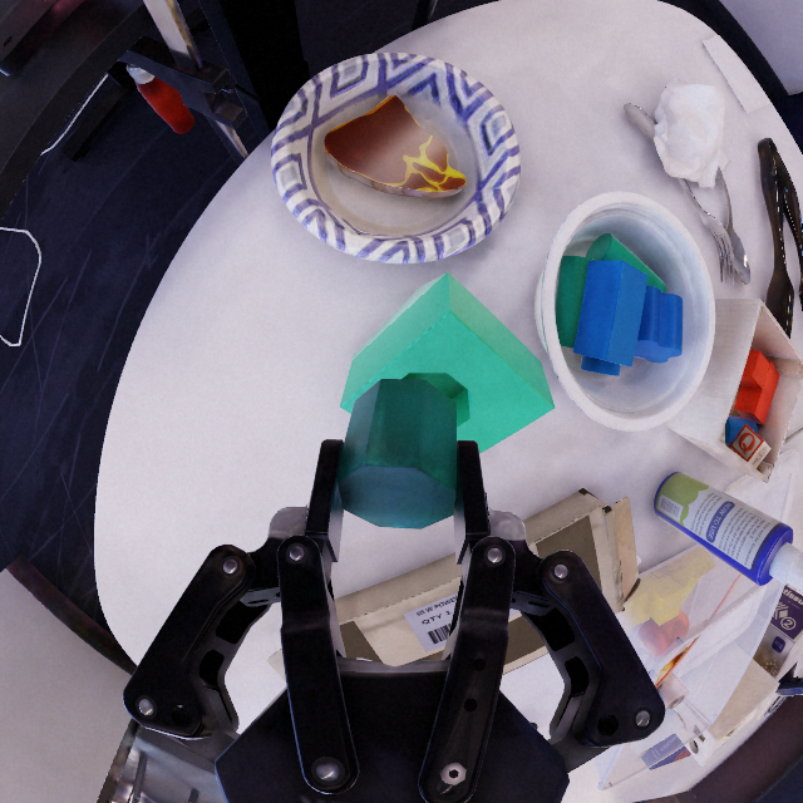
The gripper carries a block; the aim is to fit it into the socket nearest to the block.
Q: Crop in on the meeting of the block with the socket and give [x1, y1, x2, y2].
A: [200, 200, 530, 530]
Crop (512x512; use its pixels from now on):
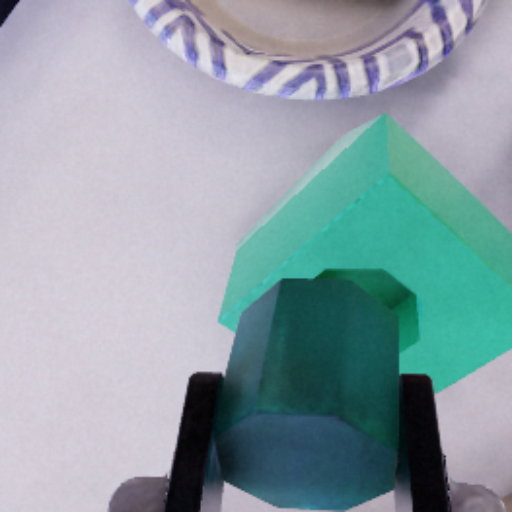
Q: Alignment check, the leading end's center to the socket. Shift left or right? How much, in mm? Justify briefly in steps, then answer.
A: Leading end at x=320, y=336, socket at x=355, y=320
Gap along the axis ≈ 27.4 mm
Pushed straight in, it lands at x=326, y=268
Its miss has a component of 31.8 px left
Scale that way ≈ 3.38 px/mm
Offset = 31.8 / 3.38 = 9.4 mm
So: Right, 9.4 mm
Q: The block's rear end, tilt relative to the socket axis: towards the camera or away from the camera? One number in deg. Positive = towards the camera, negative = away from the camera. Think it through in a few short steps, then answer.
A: Leading end at x=320, y=336
30 mm back along its center line: x=308, y=434
If it were straight, that would be at x=311, y=433
The difference has a component of 1.0 px away from the camera
At about 2.62 px/mm, that's 1.0 / 2.62 = 0.4 mm
Its rear end leans asin(0.4 / 30) = 1° that way, so its leading end points towards the camera
So: -1
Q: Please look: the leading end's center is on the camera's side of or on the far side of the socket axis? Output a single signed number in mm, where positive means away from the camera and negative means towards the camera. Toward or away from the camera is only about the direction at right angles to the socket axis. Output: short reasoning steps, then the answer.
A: Leading end at x=320, y=336, socket at x=355, y=320
Gap along the axis ≈ 27.4 mm
Pushed straight in, it lands at x=326, y=268
Its miss has a component of 50.7 px towards the camera
Scale that way ≈ 2.53 px/mm
Offset = 50.7 / 2.53 = 20.0 mm
So: -20.0
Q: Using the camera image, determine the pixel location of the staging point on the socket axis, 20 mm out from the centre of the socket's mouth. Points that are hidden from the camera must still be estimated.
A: x=353, y=369
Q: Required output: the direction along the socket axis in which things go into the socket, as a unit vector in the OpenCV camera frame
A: [0.07, -0.68, 0.73]
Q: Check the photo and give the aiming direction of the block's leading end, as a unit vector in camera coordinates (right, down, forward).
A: [0.10, -0.69, 0.72]
